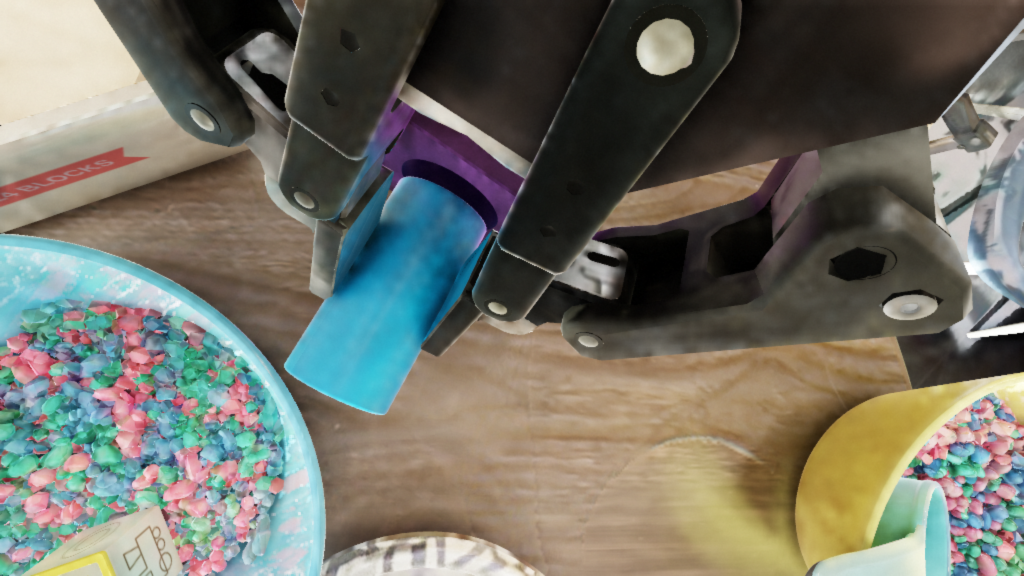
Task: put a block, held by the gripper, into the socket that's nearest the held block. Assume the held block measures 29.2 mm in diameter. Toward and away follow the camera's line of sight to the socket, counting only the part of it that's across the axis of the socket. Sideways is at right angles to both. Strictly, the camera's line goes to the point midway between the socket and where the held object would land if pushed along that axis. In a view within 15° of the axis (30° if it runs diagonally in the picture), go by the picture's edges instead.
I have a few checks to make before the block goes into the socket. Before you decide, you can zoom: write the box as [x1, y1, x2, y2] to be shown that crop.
[250, 140, 630, 520]
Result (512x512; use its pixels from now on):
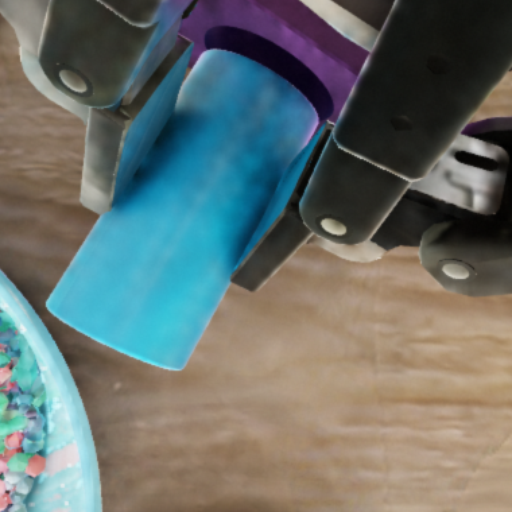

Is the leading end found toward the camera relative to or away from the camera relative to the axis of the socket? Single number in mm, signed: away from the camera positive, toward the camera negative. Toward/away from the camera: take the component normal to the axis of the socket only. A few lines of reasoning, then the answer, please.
Leading end at (261, 90), socket at (269, 77)
Gap along the axis ≈ 2.4 mm
Pushed straight in, it lands at (266, 81)
Its miss has a component of 5.0 px away from the camera
Scale that way ≈ 1.74 px/mm
Offset = 5.0 / 1.74 = 2.9 mm
Final answer: 2.9

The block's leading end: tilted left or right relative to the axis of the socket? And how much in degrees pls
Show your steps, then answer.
Leading end at (261, 90)
50 mm back along its center line: (142, 293)
If it were straight, that would be at (137, 291)
The difference has a component of 5.3 px right
At about 5.15 px/mm, that's 5.3 / 5.15 = 1.0 mm
Its back end leans asin(1.0 / 50) = 1° that way, so its leading end points left
Final answer: left, 1°

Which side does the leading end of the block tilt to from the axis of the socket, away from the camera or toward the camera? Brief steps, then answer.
If it were straight, the block would be seen about 69° from end-on
It's seen about 71° from end-on
Its back end leans 71 - 69 = 2° away from the camera, so its leading end points toward the camera
Final answer: toward

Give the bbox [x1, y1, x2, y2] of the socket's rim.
[204, 26, 333, 121]

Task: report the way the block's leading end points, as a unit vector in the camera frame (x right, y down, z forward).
[0.44, -0.86, 0.24]

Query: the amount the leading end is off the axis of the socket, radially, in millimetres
2.9 mm
